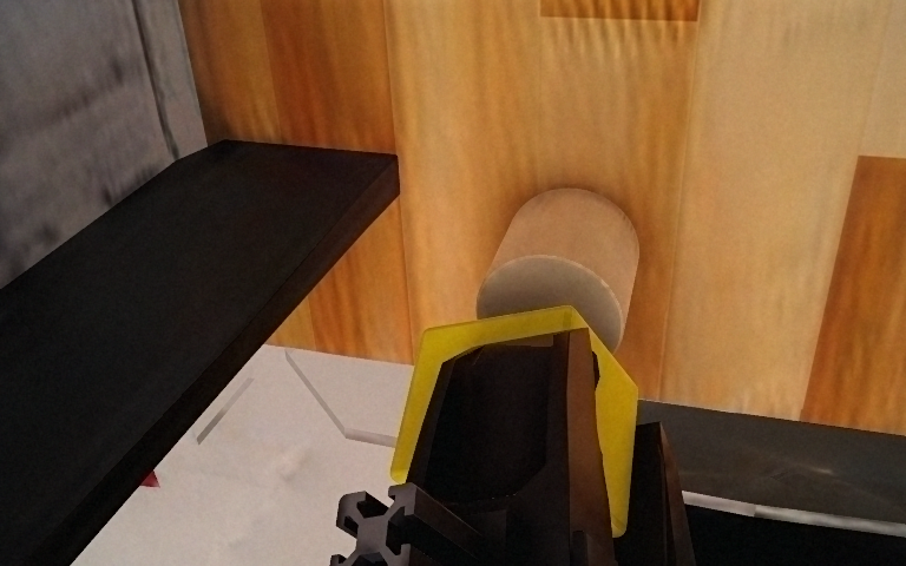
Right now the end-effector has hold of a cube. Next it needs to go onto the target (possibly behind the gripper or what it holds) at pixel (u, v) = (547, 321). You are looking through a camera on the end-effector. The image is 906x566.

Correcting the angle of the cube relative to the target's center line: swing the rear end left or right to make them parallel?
Left

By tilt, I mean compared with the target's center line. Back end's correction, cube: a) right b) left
b

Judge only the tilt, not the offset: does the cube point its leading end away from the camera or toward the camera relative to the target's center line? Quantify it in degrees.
Toward, 22°

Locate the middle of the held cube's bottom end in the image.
(532, 356)

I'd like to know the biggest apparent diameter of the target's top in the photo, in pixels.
151 px

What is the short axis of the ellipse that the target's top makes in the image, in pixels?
121 px

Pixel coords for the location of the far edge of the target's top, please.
(528, 377)

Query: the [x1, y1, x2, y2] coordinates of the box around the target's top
[474, 256, 622, 381]

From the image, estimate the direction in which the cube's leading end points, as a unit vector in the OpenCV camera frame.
[0.18, -0.82, 0.54]

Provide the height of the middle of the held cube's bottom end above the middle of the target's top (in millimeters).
11.6 mm

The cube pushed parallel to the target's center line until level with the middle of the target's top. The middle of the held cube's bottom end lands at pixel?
(544, 320)

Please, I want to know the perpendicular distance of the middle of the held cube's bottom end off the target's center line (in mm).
0.6 mm
